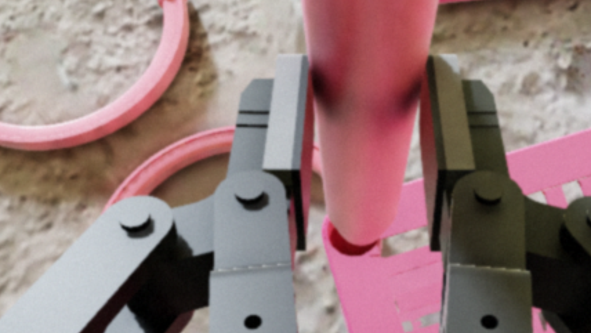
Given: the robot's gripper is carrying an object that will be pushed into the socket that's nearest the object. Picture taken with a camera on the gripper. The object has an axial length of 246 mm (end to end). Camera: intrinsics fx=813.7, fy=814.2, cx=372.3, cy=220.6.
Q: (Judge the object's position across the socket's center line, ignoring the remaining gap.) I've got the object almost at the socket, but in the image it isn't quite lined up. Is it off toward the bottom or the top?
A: bottom
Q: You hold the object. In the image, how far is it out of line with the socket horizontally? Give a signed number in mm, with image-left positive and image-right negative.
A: -3.4 mm
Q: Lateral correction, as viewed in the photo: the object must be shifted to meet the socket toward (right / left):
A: Left
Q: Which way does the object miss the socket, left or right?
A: right
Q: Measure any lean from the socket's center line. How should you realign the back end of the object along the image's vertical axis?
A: Tilt it down
